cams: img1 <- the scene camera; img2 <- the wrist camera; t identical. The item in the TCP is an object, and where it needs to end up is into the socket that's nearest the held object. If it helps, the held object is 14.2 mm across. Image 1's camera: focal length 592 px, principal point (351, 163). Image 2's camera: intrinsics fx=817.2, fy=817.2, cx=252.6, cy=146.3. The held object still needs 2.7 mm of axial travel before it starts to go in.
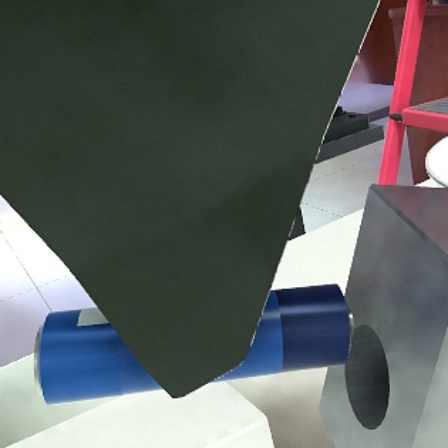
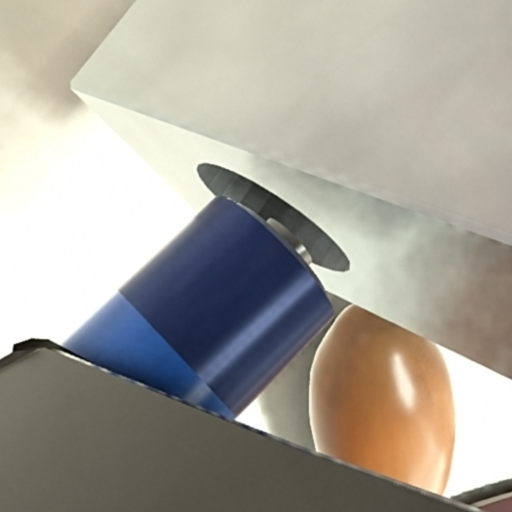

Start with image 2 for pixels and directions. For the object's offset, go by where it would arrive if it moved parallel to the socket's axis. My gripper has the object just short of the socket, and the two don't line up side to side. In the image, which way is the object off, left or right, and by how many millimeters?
Right, 2 mm
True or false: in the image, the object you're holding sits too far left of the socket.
False
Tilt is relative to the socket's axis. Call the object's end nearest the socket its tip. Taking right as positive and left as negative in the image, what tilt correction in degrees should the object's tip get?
-11.5°
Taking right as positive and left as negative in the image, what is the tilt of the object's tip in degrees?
11.5°
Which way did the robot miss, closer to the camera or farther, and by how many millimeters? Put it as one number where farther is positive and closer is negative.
-9 mm
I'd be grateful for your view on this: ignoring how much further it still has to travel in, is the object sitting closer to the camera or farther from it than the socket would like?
closer
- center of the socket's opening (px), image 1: (365, 375)
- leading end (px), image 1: (350, 322)
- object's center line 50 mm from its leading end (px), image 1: (44, 358)
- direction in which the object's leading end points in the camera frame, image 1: [0.96, -0.04, 0.26]
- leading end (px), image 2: (290, 240)
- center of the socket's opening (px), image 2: (271, 218)
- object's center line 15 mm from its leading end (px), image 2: (160, 368)
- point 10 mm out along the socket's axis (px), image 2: (213, 305)
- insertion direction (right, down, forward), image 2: [0.55, -0.79, 0.27]
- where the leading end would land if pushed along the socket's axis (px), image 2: (306, 215)
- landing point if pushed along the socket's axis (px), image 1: (363, 321)
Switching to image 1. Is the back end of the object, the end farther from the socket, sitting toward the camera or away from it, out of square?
Away from it
